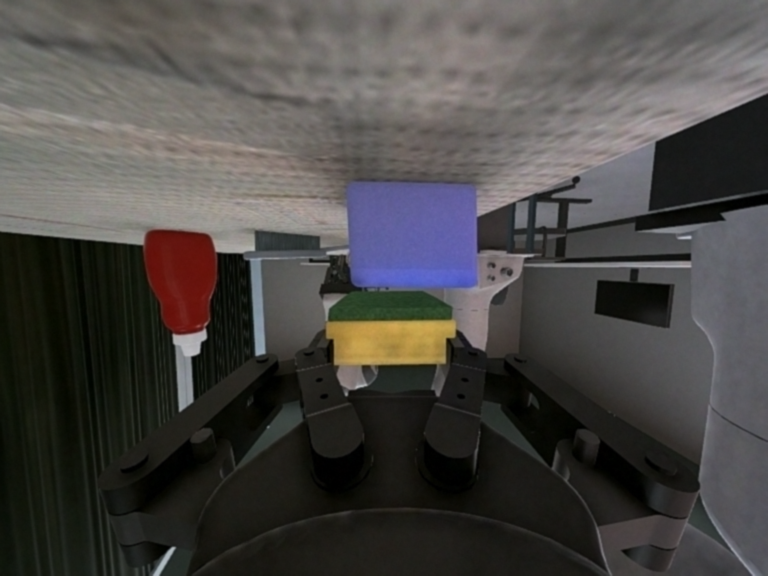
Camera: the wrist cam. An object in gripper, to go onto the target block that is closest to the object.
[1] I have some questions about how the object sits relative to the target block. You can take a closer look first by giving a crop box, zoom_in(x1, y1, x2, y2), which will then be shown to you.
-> zoom_in(230, 150, 510, 430)
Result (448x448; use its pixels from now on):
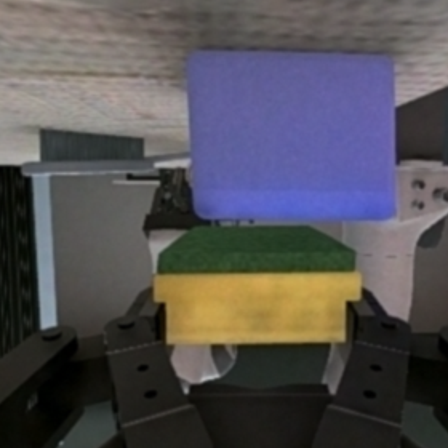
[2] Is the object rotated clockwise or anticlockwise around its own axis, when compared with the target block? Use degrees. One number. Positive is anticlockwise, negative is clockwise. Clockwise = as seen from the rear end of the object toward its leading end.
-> 2
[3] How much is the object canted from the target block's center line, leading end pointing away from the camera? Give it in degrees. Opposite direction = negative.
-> 0
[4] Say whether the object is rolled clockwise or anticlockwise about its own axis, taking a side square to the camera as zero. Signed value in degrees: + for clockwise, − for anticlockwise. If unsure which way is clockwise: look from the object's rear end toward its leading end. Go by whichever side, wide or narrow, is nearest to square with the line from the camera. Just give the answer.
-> 1
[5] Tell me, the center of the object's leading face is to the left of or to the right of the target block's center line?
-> left
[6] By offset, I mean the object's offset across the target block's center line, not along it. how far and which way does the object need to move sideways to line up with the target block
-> 13.7 mm right
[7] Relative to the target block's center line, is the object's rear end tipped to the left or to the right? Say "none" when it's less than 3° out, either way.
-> none
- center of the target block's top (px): (285, 214)
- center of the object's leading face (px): (253, 235)
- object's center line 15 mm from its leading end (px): (253, 268)
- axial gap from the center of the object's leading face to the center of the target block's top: 10.3 mm
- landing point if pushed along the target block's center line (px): (253, 212)
